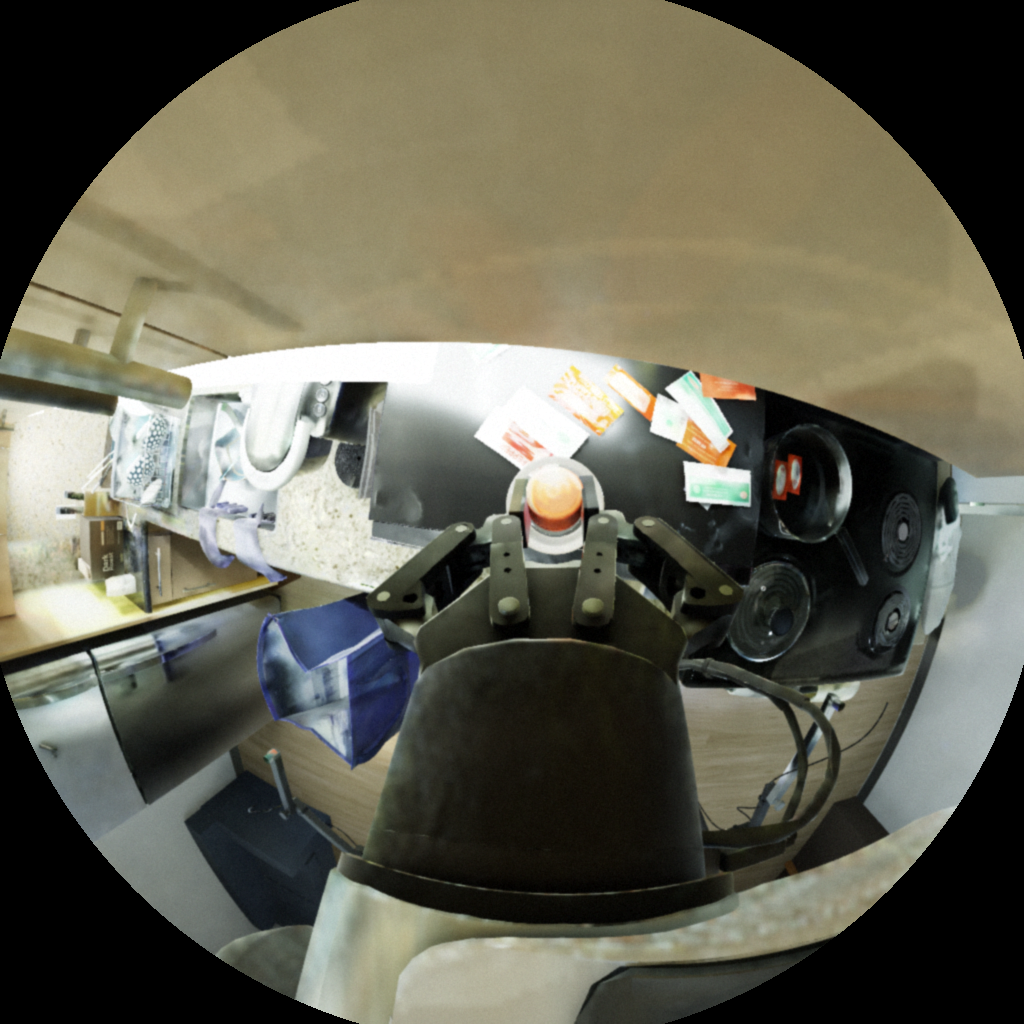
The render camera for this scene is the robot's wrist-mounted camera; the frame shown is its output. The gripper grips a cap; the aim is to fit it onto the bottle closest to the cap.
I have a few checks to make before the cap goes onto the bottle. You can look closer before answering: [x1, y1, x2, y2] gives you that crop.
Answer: [520, 440, 630, 550]
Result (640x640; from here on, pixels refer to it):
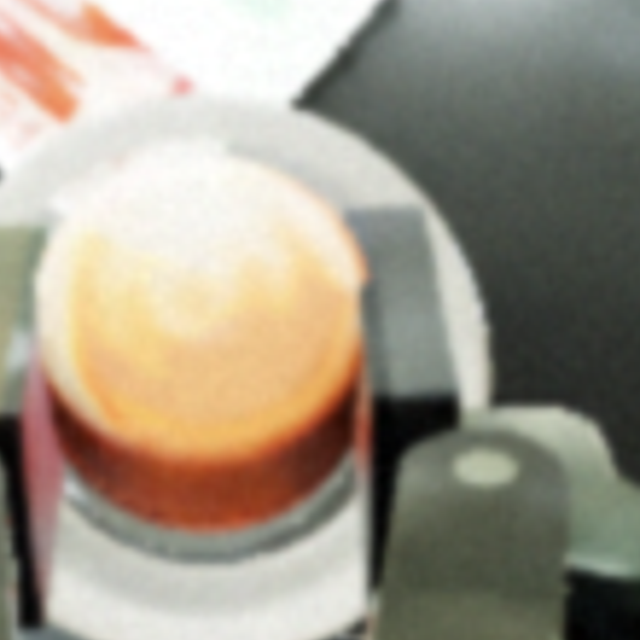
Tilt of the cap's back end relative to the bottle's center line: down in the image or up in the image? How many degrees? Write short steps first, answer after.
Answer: Leading end at x=205, y=378
10 mm back along its center line: x=203, y=334
If it were straight, that would be at x=204, y=379
The difference has a component of 45.5 px up in the image
At about 11.63 px/mm, that's 45.5 / 11.63 = 3.9 mm
Its back end leans asin(3.9 / 10) = 23° that way, so its leading end points down in the image
Final answer: 23° up
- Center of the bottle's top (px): x=201, y=384
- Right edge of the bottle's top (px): x=371, y=384
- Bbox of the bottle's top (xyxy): [33, 214, 369, 552]
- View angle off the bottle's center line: 1°
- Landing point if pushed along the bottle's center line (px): x=206, y=377
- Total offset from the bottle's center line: 0.8 mm
